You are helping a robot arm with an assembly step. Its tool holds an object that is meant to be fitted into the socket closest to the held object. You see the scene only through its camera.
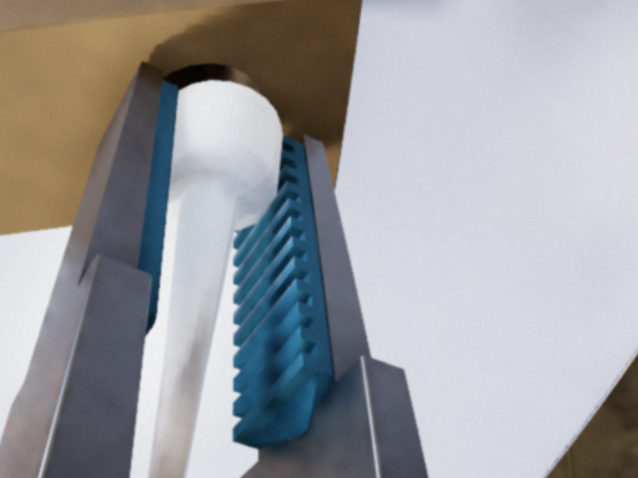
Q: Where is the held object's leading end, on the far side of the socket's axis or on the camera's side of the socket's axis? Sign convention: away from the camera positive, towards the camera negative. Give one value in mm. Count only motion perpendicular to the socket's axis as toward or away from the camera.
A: -2.6
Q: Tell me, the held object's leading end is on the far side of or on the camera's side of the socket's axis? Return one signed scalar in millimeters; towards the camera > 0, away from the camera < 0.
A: 2.6
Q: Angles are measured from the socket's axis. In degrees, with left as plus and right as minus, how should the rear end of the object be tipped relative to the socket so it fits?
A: -17°
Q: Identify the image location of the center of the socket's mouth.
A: (200, 115)
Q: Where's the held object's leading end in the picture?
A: (220, 128)
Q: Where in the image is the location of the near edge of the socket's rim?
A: (184, 66)
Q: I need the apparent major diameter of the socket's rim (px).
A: 128 px
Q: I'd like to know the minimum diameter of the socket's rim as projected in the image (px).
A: 96 px
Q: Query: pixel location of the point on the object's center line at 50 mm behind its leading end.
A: (176, 417)
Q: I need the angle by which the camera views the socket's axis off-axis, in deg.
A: 41°
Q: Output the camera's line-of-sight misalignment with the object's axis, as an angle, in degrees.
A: 42°
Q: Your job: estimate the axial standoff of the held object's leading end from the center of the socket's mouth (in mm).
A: 7.3 mm
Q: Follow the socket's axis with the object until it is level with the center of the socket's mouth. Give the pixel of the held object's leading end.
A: (210, 99)
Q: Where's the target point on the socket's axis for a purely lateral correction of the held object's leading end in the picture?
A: (208, 144)
